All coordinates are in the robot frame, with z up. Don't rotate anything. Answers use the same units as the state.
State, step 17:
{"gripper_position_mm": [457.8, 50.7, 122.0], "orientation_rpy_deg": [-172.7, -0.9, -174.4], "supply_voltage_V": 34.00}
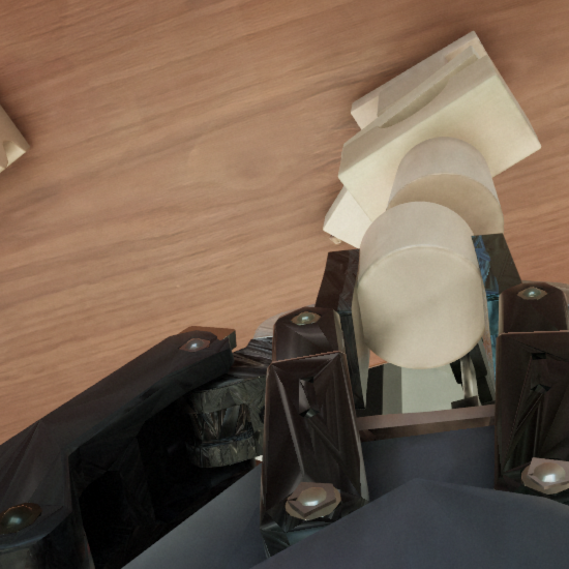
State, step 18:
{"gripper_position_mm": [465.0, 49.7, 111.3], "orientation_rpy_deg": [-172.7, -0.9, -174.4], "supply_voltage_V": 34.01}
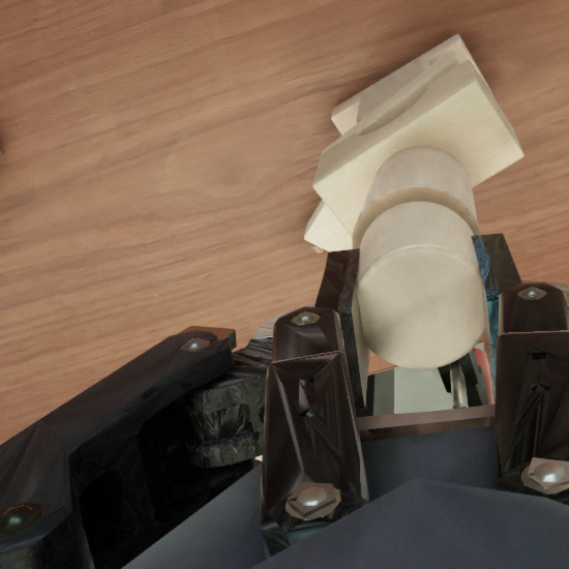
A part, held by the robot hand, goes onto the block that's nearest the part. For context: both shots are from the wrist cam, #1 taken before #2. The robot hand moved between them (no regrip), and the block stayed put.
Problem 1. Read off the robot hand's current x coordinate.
465.0
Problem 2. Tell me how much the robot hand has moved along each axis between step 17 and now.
[7.2, -1.0, -10.7]
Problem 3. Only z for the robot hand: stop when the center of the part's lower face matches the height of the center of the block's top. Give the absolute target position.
[465.0, 49.7, 108.7]
